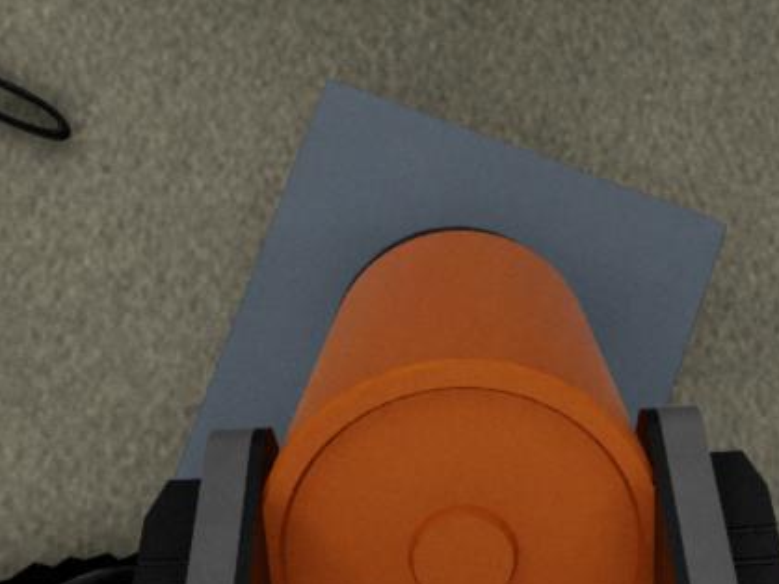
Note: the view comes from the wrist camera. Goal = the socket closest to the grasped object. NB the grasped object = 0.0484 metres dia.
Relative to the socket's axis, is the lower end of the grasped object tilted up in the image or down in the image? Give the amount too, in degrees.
Up, 23°
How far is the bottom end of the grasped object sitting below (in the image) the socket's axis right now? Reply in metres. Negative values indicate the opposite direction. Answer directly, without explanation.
0.0047
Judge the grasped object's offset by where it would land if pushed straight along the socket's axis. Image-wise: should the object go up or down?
Up
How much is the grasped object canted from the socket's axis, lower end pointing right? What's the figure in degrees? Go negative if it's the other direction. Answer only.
0
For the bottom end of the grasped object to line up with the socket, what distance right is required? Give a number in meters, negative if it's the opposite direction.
-0.0005
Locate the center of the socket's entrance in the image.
(457, 350)
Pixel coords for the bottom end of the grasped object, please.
(461, 358)
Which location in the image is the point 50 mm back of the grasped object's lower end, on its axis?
(462, 460)
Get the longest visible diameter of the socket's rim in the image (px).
251 px
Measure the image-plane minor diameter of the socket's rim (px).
246 px
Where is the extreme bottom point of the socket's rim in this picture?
(456, 476)
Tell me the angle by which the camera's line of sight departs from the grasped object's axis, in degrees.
17°
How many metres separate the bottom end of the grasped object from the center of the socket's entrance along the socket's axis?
Unclear when looking along the axis: roughly 0.0090 to 0.0330 m. A look from the side would help.
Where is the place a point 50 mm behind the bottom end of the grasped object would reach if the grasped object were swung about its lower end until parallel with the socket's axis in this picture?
(465, 318)
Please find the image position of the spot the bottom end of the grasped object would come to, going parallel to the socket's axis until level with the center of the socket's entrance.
(460, 372)
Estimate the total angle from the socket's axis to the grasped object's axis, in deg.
23°
